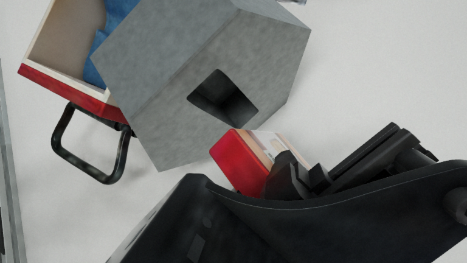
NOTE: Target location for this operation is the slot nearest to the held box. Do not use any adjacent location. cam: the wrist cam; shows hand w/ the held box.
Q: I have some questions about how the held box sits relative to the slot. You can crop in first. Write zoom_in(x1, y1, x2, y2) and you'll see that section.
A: zoom_in(130, 30, 320, 220)
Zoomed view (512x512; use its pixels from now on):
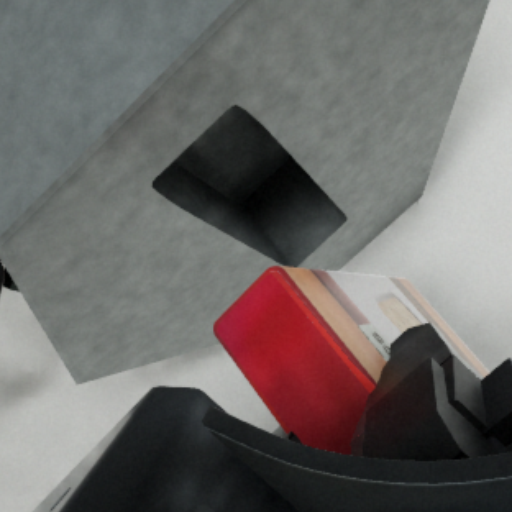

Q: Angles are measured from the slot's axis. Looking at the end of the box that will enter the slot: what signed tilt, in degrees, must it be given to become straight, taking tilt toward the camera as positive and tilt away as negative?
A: -2°

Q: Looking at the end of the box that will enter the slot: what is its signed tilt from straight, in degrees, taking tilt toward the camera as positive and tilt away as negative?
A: 2°

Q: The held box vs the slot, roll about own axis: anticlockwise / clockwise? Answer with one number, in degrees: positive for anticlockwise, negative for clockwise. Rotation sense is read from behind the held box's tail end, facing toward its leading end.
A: 11

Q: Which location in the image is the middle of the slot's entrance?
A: (271, 206)

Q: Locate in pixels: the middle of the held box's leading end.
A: (326, 295)

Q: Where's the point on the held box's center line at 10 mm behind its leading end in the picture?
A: (355, 330)

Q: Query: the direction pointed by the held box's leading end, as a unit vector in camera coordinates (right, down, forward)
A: [-0.59, -0.73, 0.34]

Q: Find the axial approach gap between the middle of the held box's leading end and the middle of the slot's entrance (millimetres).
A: 25.6 mm

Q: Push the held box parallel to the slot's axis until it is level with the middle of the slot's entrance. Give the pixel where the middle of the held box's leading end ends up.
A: (259, 213)

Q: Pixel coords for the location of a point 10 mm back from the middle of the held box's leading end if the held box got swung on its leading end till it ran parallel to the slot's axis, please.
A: (355, 330)
